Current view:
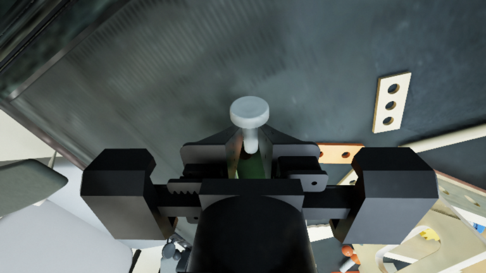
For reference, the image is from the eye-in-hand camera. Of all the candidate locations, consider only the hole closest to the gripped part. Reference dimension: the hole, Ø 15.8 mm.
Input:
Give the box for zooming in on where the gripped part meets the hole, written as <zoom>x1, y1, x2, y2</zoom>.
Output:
<zoom>200, 90, 300, 190</zoom>
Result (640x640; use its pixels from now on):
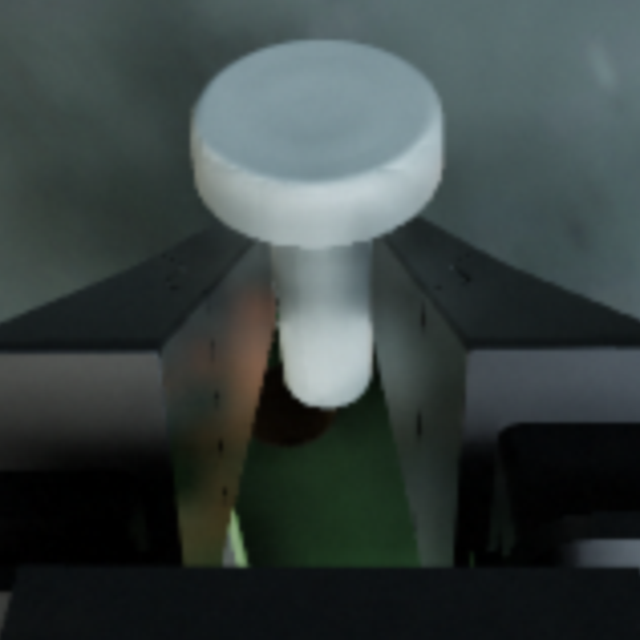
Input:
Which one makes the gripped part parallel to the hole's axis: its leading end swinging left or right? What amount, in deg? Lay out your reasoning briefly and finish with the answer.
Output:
Leading end at [327, 375]
50 mm back along its center line: [316, 133]
If it were straight, that would be at [319, 145]
The difference has a component of 2.2 px left
At about 7.65 px/mm, that's 2.2 / 7.65 = 0.3 mm
Its back end leans asin(0.3 / 50) = 0° that way
So: 0 deg
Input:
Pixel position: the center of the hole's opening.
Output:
[287, 404]
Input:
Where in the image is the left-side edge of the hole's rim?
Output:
[239, 407]
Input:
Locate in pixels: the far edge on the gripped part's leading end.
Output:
[325, 343]
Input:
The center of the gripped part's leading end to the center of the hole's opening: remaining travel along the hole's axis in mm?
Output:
5.2 mm
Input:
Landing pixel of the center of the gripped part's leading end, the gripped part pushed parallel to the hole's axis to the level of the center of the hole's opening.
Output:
[328, 394]
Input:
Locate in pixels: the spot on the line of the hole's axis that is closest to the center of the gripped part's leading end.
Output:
[286, 385]
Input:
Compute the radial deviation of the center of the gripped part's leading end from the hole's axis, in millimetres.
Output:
6.9 mm
